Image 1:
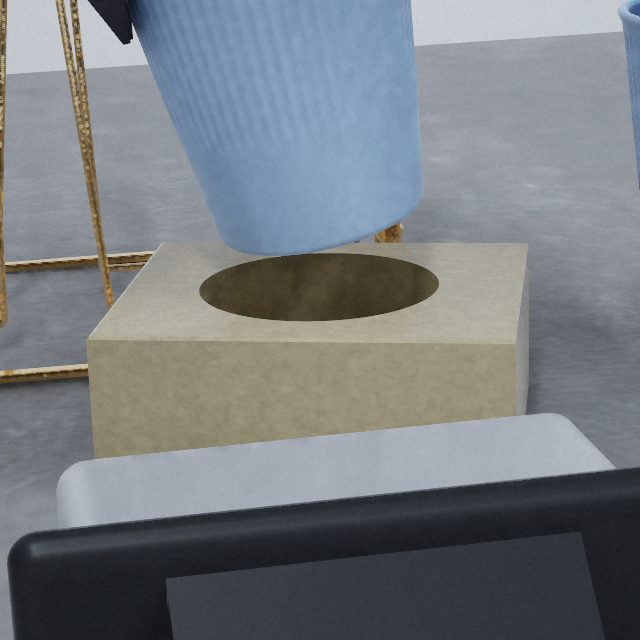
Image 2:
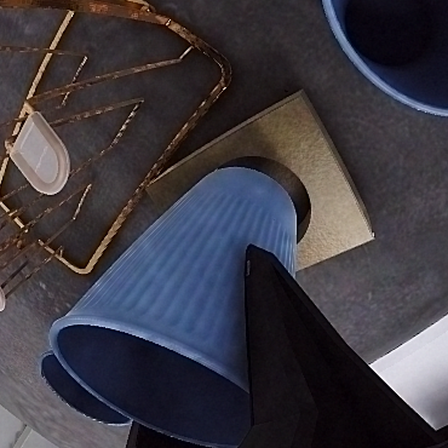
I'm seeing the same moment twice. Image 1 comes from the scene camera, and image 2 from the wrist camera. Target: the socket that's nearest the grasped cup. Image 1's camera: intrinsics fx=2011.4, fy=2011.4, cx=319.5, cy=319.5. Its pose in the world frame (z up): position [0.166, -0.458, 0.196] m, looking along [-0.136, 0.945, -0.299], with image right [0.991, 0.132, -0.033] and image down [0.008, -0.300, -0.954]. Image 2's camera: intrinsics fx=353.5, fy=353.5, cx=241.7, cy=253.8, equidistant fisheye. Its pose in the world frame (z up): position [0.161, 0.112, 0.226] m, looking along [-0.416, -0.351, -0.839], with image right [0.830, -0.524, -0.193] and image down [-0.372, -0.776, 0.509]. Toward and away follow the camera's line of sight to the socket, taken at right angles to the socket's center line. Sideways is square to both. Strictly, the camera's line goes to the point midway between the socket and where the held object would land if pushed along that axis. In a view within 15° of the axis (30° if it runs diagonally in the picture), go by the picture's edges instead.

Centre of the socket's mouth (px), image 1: (319, 285)
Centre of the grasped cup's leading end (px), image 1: (321, 215)
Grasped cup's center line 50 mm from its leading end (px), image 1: (280, 38)
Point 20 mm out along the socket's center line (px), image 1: (316, 213)
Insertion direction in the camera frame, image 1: [0.03, 0.95, 0.30]
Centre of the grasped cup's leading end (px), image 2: (243, 213)
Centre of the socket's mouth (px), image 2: (254, 210)
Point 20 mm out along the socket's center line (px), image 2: (248, 226)
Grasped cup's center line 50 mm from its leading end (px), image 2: (212, 281)
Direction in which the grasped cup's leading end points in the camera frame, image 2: [0.27, -0.65, 0.71]
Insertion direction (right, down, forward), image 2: [0.19, -0.51, 0.84]
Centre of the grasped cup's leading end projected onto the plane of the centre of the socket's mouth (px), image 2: (249, 201)
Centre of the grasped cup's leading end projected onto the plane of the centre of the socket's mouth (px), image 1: (324, 278)
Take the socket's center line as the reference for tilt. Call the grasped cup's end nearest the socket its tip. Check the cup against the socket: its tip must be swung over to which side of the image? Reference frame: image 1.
Left
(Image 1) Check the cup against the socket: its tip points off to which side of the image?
Right
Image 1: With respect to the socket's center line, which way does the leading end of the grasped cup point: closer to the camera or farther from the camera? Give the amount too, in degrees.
Farther, 5 degrees
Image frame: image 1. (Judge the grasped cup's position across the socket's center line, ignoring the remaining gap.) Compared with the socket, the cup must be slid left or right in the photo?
Left
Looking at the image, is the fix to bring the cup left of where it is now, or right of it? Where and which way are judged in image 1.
The fix is to bring it left.
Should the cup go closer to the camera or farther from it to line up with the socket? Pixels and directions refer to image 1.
Closer
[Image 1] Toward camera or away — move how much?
6.4 mm toward the camera.
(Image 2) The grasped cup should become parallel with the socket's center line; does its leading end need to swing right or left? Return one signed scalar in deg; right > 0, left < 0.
0
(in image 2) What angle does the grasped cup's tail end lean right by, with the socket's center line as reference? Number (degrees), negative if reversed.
0
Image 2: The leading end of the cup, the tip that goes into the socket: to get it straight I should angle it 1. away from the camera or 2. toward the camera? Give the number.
1
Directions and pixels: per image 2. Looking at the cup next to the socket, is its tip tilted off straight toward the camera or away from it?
Its tip is tilted off toward the camera.
